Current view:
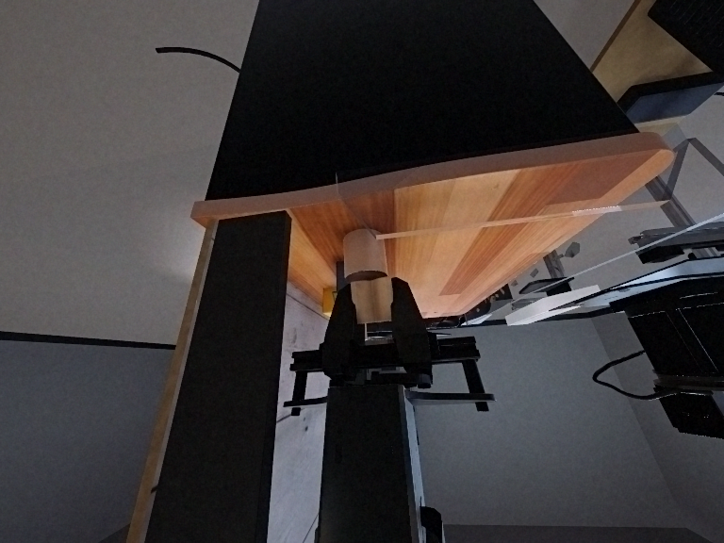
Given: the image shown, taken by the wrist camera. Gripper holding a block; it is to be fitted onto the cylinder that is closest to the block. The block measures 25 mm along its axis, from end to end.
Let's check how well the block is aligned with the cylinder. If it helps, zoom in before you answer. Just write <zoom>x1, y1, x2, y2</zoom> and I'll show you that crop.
<zoom>320, 240, 430, 350</zoom>
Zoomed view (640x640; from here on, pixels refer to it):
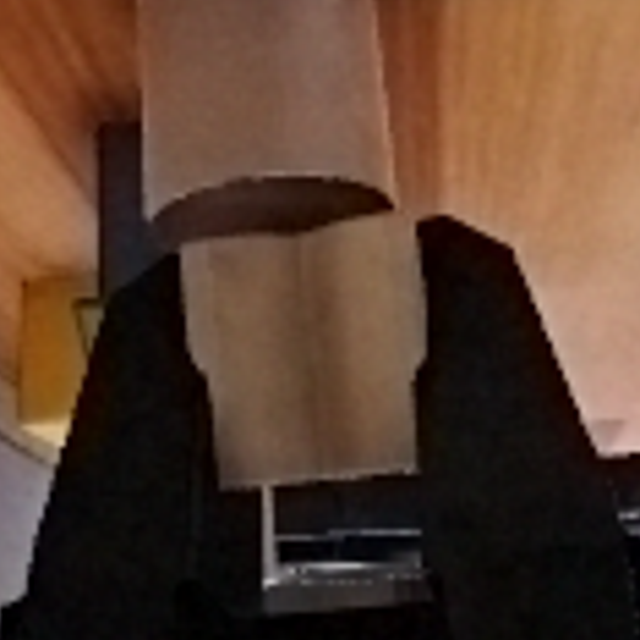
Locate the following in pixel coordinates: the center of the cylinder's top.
[272, 227]
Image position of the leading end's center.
[309, 243]
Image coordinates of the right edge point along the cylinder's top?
[398, 217]
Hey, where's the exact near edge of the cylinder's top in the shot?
[266, 177]
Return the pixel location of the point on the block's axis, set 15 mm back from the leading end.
[325, 381]
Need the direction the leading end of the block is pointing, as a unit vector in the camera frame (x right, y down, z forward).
[-0.10, -0.97, 0.23]
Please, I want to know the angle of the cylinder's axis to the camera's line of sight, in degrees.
69.3
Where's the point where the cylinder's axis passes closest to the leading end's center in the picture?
[274, 258]
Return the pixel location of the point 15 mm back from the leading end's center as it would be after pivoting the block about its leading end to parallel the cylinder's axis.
[320, 378]
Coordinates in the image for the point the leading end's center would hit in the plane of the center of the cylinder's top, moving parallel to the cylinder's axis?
[306, 211]
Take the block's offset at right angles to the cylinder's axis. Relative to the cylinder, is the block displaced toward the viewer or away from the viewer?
Toward the viewer
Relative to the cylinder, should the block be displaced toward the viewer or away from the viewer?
Away from the viewer
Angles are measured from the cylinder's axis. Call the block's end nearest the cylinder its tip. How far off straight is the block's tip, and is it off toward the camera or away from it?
9.7°, toward the camera
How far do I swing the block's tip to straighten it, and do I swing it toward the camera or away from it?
9.7°, away from the camera
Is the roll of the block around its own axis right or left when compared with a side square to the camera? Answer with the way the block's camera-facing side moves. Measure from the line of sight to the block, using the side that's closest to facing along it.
left
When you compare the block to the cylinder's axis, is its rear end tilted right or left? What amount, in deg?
2.1° right
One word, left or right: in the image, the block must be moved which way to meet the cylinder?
left
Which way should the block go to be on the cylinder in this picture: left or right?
left
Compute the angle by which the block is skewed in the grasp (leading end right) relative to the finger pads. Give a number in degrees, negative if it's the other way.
0.1
